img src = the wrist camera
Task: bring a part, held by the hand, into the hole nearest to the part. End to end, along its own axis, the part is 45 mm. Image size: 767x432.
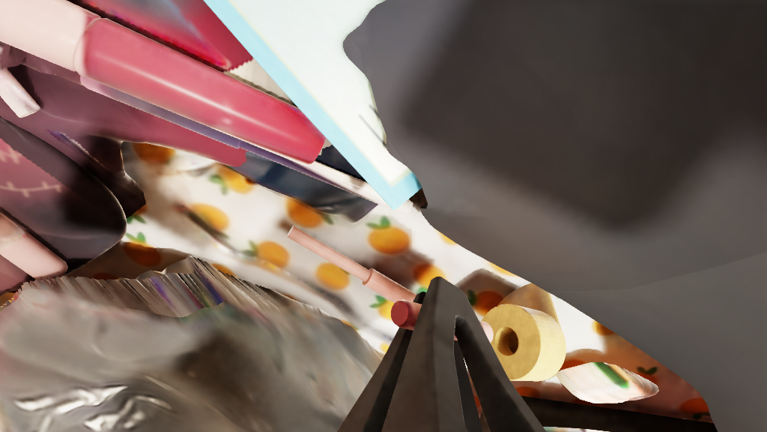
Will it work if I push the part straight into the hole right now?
No. Tilt the part's back end 3.6° down in the image, pivoting on its leading end. Move the part 2 mm down in the image and 3 mm away from the camera. Then push it straight in.
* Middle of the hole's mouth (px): (506, 341)
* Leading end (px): (483, 333)
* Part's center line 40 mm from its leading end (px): (411, 315)
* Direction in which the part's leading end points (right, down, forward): [0.72, 0.32, 0.61]
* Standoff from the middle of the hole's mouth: 20 mm
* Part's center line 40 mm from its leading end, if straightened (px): (410, 323)
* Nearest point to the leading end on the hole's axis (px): (477, 337)
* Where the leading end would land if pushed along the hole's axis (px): (512, 338)
